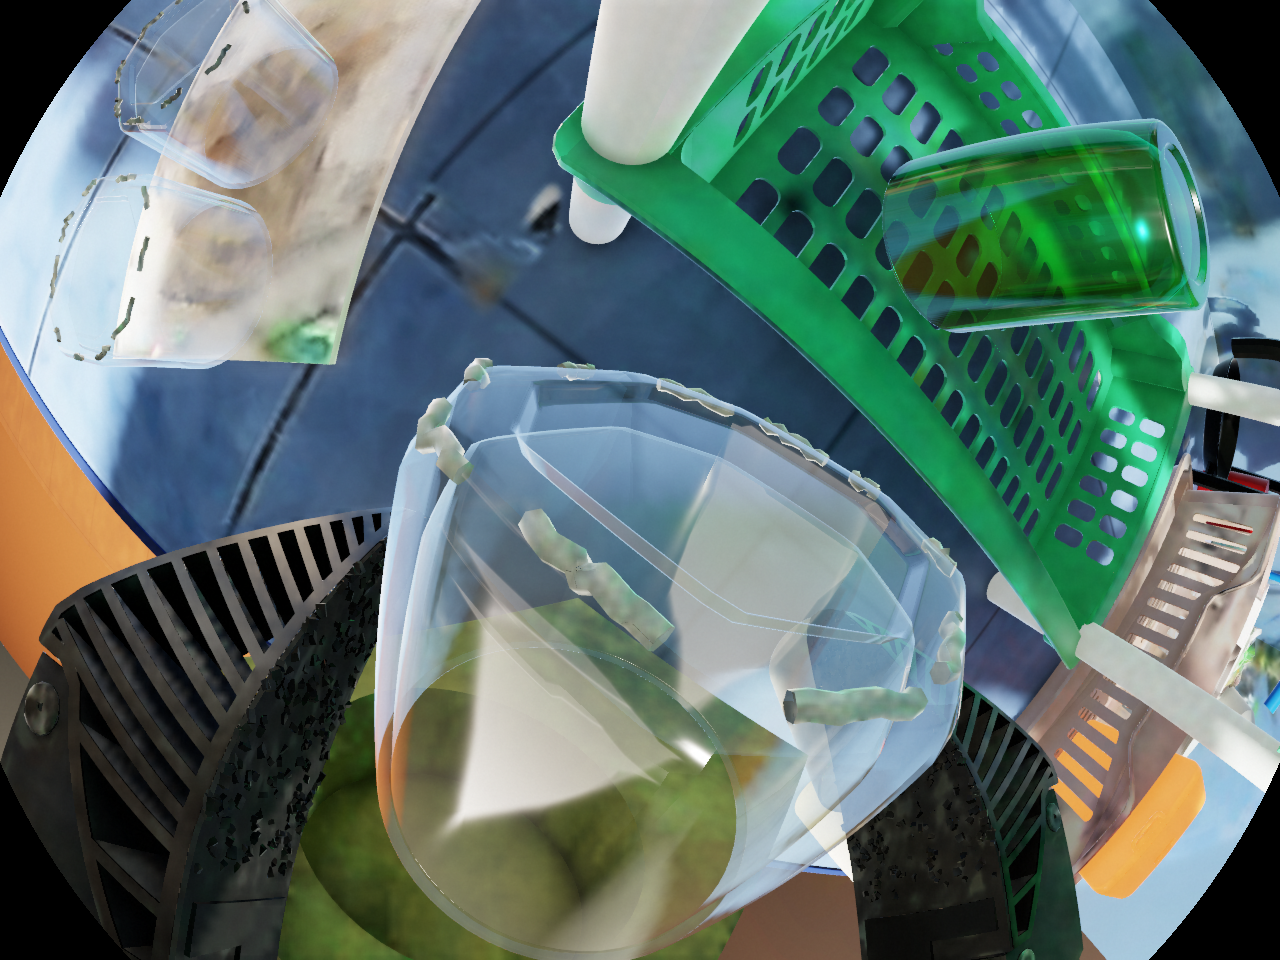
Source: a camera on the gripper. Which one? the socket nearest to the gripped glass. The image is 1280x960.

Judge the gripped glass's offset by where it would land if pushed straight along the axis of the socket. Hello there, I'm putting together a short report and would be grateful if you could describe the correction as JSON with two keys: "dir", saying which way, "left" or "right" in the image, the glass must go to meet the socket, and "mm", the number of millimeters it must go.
{"dir": "left", "mm": 14}
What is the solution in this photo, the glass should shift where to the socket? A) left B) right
A
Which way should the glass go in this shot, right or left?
It should go left.
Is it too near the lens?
No
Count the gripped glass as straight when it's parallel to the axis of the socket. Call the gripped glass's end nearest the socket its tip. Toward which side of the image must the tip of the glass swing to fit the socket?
Left
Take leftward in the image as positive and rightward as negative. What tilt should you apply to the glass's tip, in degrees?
2°
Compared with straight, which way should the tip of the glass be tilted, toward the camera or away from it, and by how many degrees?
Toward the camera, 16°
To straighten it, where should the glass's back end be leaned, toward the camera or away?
It should be leaned away from the camera.
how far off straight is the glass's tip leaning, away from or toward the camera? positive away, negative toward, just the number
+16°
